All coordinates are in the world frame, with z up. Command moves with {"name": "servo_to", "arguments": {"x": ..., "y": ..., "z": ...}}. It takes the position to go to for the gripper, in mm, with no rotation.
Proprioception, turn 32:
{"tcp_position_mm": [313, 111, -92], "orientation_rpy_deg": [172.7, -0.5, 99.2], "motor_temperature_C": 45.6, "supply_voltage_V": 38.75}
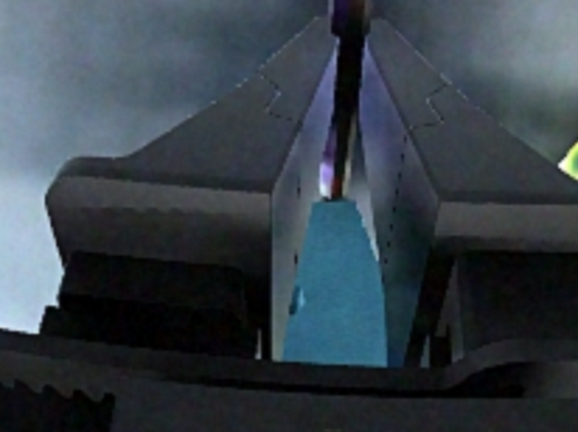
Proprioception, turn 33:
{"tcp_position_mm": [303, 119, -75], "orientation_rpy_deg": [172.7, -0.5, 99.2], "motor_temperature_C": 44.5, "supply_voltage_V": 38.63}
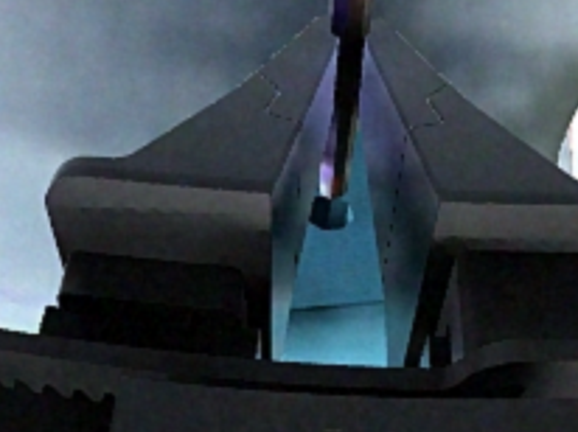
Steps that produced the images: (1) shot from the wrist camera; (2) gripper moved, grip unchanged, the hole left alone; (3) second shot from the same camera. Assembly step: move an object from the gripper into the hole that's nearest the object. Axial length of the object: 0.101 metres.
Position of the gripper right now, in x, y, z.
[303, 119, -75]
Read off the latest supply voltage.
38.63 V
